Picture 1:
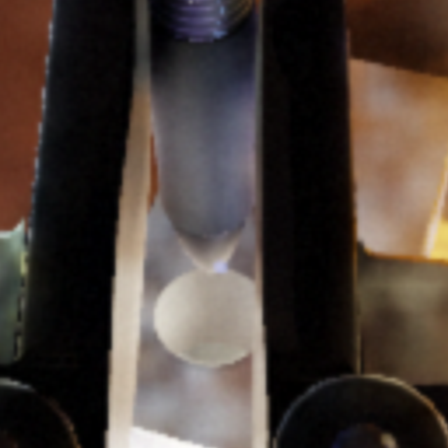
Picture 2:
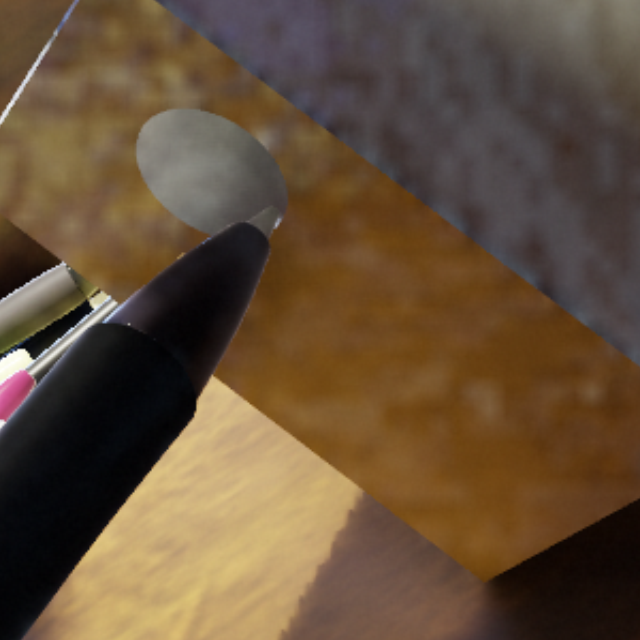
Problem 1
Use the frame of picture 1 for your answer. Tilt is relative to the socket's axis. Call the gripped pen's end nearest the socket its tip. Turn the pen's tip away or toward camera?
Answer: toward
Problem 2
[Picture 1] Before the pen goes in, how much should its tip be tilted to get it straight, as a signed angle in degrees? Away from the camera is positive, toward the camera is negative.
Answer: -4.6°
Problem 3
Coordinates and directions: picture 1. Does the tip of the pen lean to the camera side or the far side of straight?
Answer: It leans to the far side, by 4.6°.
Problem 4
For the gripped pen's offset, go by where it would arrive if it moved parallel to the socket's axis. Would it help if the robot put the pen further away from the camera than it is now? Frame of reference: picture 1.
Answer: No
